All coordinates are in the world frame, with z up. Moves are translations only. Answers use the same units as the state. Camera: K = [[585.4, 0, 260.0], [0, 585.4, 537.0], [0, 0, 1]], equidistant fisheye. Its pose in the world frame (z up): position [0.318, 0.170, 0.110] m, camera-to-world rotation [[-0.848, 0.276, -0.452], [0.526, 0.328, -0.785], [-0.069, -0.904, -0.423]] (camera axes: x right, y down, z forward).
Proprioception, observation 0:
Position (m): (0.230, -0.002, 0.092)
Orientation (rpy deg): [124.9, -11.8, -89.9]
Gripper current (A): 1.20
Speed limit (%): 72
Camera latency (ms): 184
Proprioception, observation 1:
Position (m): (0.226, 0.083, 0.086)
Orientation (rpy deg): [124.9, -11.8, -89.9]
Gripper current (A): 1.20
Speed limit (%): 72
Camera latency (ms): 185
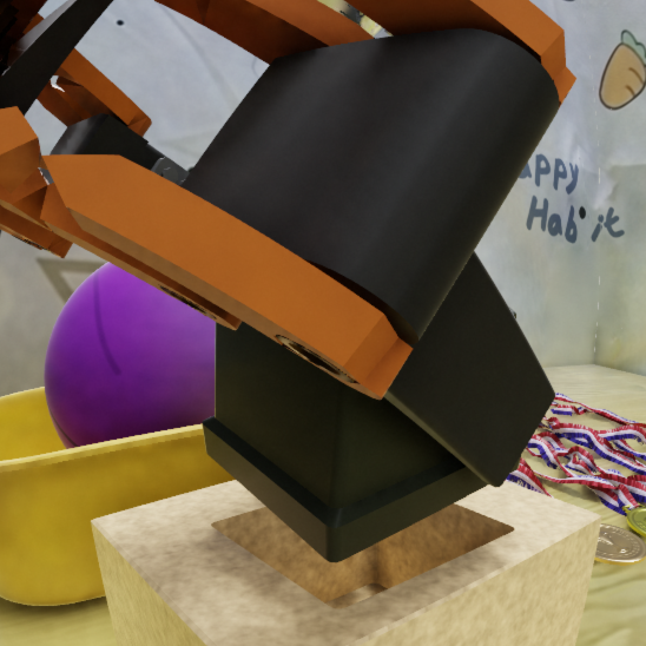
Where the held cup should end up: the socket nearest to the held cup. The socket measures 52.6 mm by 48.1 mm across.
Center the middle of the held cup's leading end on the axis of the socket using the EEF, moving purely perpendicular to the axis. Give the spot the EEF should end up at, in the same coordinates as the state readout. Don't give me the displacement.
(0.226, 0.083, 0.086)
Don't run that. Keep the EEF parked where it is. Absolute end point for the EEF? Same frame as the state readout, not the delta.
(0.226, 0.083, 0.086)
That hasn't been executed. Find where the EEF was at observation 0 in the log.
(0.230, -0.002, 0.092)
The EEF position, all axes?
(0.226, 0.083, 0.086)
